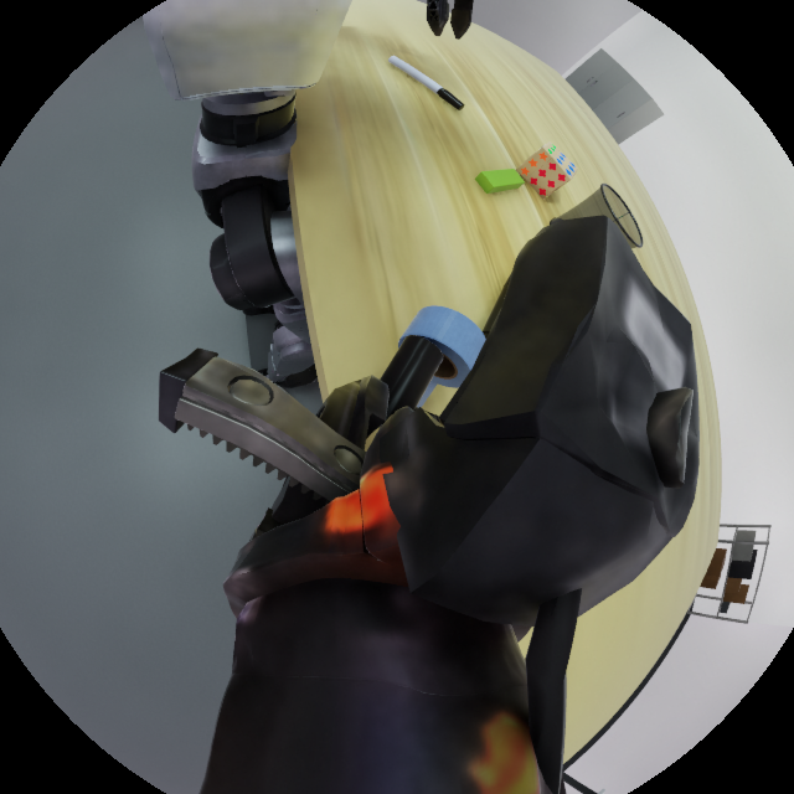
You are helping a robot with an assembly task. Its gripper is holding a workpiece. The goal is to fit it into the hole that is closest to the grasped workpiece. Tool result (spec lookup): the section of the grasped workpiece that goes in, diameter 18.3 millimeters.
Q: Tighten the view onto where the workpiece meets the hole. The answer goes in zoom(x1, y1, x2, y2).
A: zoom(360, 280, 510, 430)
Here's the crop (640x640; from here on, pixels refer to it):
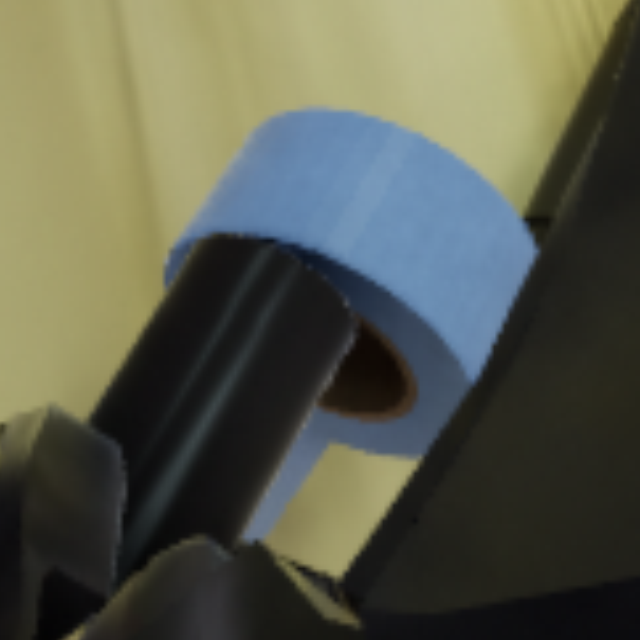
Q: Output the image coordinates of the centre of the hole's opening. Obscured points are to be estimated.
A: [316, 353]
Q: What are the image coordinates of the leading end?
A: [276, 286]
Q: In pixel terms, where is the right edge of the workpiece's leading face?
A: [356, 333]
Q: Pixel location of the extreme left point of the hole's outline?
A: [231, 303]
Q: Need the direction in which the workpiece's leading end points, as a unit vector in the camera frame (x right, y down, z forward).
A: [0.49, -0.84, 0.21]
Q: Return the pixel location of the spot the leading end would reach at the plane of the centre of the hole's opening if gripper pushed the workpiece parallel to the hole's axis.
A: [288, 268]
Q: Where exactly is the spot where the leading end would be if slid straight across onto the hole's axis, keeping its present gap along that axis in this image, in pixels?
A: [306, 371]
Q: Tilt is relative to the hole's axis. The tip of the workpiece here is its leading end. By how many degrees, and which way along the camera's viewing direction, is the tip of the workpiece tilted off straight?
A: 7° toward the camera
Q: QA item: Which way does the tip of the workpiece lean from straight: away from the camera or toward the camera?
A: The tip leans 7° toward the camera.
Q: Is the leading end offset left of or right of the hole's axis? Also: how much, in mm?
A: Left, 7.0 mm
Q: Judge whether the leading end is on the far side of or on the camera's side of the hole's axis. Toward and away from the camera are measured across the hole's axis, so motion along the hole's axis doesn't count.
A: Camera's side
